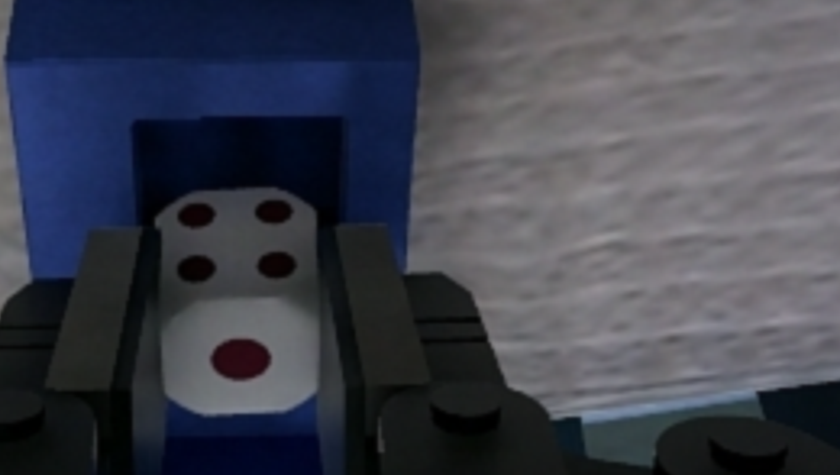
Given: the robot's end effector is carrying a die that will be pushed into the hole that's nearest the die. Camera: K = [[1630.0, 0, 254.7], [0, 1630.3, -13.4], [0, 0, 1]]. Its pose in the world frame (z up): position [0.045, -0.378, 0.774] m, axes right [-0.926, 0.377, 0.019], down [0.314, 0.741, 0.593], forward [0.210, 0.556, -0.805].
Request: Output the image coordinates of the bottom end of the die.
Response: (238, 245)
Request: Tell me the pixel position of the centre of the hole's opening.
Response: (241, 197)
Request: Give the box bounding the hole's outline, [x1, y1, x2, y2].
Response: [129, 115, 350, 274]
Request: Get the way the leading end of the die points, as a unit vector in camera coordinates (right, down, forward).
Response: [-0.03, -0.55, 0.83]
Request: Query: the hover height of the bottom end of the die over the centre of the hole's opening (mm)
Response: 1 mm
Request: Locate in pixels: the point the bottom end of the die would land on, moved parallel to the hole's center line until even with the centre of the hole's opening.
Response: (238, 236)
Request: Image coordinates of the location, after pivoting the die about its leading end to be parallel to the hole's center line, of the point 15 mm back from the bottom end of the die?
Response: (239, 357)
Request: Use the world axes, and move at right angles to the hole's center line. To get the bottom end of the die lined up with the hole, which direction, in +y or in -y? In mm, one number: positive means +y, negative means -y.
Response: -5
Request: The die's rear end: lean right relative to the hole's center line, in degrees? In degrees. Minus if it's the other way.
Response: 0
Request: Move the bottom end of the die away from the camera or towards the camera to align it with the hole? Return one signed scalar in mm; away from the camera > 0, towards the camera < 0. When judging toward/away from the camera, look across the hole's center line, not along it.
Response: -6
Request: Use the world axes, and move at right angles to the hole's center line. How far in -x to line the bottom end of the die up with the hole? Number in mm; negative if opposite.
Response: 2
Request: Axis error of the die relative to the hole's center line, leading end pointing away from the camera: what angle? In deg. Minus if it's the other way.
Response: 3
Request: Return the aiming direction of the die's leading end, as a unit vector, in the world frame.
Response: [0.03, 0.05, -1.00]
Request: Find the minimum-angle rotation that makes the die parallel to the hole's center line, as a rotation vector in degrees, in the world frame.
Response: [-3, 1, 0]
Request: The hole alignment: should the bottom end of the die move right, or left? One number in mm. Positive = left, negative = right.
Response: 0
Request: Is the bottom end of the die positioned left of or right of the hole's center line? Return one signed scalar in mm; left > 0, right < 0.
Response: 0
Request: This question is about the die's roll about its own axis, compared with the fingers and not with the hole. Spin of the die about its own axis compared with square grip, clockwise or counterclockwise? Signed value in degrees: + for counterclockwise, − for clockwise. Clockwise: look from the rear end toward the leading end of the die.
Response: 2
